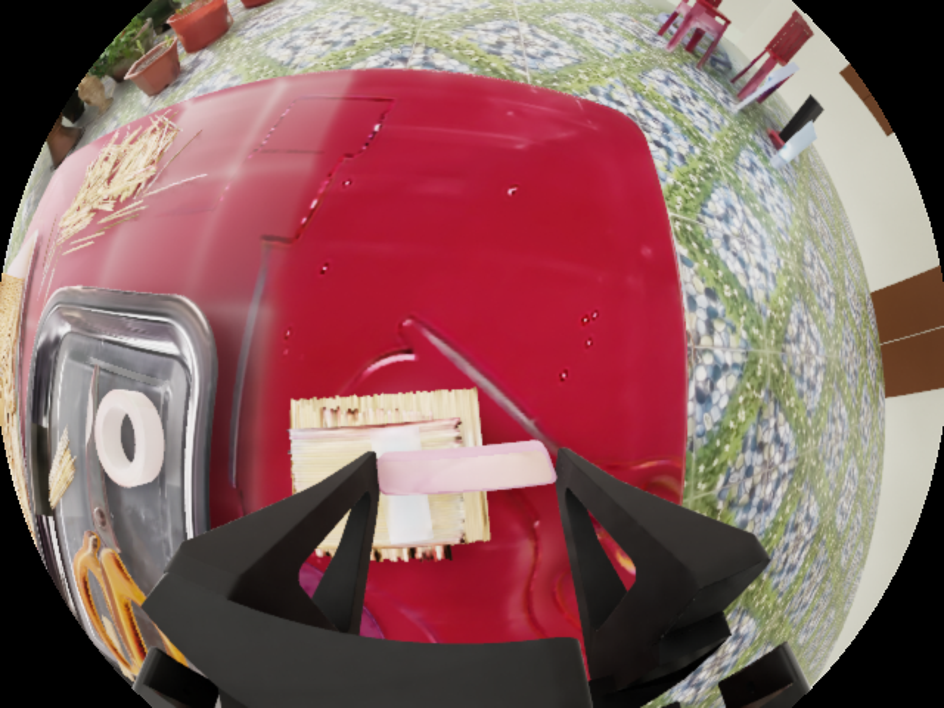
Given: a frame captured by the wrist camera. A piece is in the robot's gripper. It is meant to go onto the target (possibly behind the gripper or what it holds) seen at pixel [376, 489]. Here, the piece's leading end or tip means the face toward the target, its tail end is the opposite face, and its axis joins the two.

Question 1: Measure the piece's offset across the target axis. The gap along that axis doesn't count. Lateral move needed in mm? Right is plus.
-34.3 mm
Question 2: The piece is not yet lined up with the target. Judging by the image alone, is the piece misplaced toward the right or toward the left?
Toward the right
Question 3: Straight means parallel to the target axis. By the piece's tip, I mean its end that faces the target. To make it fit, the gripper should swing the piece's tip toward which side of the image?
Left
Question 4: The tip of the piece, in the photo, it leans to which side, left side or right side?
right
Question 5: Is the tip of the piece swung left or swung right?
It's swung right.
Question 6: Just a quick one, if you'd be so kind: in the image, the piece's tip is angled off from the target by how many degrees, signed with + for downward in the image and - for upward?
-10°
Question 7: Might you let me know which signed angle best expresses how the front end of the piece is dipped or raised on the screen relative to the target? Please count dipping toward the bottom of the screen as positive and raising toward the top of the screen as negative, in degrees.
-10°
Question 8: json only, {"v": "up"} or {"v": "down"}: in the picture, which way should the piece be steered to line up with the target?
{"v": "down"}
